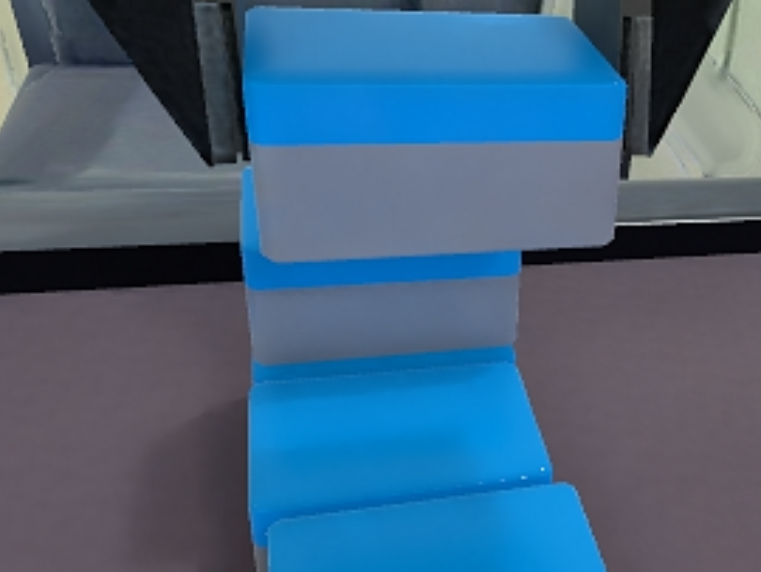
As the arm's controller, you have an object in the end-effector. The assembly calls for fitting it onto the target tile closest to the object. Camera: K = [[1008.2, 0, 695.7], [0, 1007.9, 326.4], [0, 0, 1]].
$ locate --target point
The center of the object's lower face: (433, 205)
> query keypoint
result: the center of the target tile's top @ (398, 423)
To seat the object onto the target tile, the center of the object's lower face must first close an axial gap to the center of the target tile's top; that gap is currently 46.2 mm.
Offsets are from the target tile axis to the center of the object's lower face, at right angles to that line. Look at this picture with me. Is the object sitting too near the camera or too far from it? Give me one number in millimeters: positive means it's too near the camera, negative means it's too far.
+1.8 mm

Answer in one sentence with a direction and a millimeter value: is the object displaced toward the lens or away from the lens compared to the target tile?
It is displaced 1.8 mm toward the lens.

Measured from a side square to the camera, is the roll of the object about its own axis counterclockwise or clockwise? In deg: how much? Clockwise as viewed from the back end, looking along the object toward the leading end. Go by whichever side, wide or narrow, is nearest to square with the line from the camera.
Counterclockwise, 7 degrees

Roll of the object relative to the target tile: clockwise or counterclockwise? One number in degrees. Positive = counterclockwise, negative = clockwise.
0

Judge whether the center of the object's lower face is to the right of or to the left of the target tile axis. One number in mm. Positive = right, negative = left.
6.2

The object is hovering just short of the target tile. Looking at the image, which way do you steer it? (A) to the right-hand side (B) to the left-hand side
B

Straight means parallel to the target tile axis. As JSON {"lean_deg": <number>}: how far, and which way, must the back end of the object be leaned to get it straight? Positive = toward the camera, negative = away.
{"lean_deg": 2}
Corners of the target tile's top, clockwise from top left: (248, 378), (516, 356), (556, 471), (247, 509)
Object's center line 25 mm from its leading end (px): (431, 52)
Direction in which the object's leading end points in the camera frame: [-0.12, 0.85, 0.51]
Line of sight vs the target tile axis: 51 degrees
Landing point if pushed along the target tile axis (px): (432, 428)
